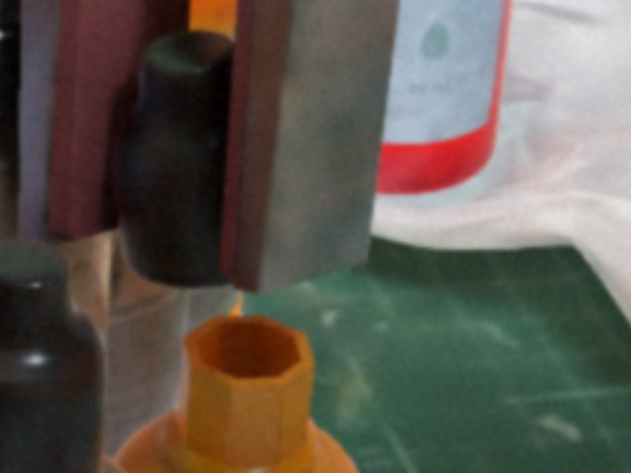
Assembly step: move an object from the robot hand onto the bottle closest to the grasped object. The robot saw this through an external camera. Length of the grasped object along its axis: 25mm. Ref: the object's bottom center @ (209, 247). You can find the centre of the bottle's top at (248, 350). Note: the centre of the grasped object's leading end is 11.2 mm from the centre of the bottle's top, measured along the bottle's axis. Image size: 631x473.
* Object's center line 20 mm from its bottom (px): (191, 86)
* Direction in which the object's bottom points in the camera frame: [0.11, 0.87, 0.48]
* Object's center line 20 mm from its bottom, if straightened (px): (221, 90)
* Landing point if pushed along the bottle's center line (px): (202, 331)
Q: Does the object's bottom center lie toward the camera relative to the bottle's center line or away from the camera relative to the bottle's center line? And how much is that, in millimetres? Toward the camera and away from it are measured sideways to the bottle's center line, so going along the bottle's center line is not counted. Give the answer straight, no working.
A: Away, 3.0 mm
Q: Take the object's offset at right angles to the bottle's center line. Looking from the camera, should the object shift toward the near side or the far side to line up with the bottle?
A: Near side
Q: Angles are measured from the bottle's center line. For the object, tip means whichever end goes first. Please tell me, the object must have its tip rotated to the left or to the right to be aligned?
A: To the left.
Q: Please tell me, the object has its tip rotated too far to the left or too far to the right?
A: Too far to the right.
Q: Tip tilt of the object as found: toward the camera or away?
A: As found, the tip is tilted 2.6° toward the camera.
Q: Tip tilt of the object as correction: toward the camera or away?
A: As correction, the tip should be tilted 2.6° away from the camera.
